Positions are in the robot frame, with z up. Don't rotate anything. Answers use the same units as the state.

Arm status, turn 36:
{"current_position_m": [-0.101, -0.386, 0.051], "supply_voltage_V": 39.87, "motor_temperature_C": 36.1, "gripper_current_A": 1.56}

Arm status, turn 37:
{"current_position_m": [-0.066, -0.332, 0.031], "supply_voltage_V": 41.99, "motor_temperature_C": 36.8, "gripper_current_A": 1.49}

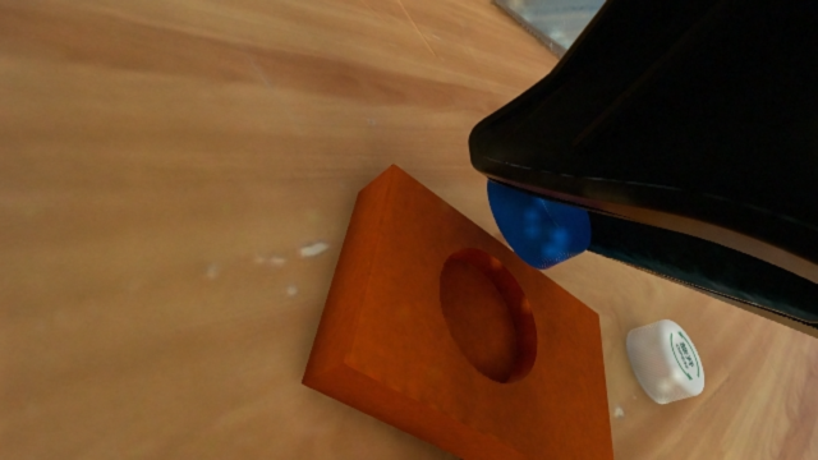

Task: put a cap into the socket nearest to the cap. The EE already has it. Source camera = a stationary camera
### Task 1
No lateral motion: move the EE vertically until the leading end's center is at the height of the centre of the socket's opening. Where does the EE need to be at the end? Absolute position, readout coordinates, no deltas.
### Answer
[-0.066, -0.332, 0.019]
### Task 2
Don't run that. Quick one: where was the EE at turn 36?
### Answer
[-0.101, -0.386, 0.051]
